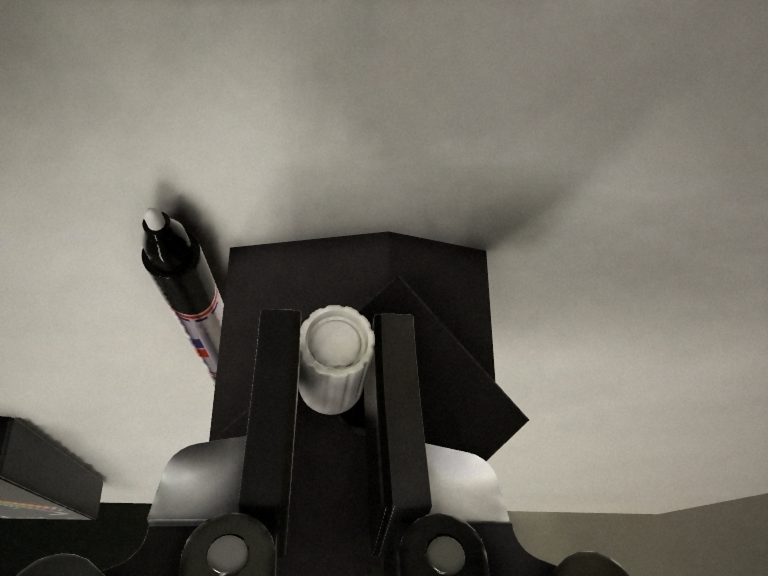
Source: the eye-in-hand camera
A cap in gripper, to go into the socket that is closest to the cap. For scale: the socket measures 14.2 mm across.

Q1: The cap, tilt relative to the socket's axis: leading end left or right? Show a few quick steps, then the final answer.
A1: Leading end at (330, 382)
20 mm back along its center line: (335, 353)
If it were straight, that would be at (329, 385)
The difference has a component of 5.1 px right
At about 5.65 px/mm, that's 5.1 / 5.65 = 0.9 mm
Its rear end leans asin(0.9 / 20) = 3° that way, so its leading end points left
Answer: Left
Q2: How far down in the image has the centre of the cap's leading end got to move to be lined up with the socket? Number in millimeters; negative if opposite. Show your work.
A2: Leading end at (330, 382), socket at (368, 401)
Gap along the axis ≈ 3.2 mm
Pushed straight in, it lands at (331, 382)
Its miss has a component of 19.1 px up in the image
Scale that way ≈ 4.8 px/mm
Offset = 19.1 / 4.8 = 4.0 mm
Answer: 4.0
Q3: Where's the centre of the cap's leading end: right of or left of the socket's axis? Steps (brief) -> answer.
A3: Leading end at (330, 382), socket at (368, 401)
Gap along the axis ≈ 3.2 mm
Pushed straight in, it lands at (331, 382)
Its miss has a component of 37.2 px left
Scale that way ≈ 4.75 px/mm
Offset = 37.2 / 4.75 = 7.8 mm
Answer: Left
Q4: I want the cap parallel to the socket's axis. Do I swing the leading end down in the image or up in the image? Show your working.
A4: Leading end at (330, 382)
20 mm back along its center line: (335, 353)
If it were straight, that would be at (329, 385)
The difference has a component of 32.0 px up in the image
At about 5.68 px/mm, that's 32.0 / 5.68 = 5.6 mm
Its rear end leans asin(5.6 / 20) = 16° that way, so its leading end points down in the image
Answer: Up
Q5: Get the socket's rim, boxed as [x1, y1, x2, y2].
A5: [334, 367, 401, 435]
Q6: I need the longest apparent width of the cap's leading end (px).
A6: 65
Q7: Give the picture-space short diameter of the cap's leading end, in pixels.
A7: 63
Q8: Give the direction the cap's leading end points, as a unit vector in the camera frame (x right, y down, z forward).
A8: [-0.11, 0.39, 0.91]
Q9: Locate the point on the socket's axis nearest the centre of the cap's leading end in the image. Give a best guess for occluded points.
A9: (368, 402)
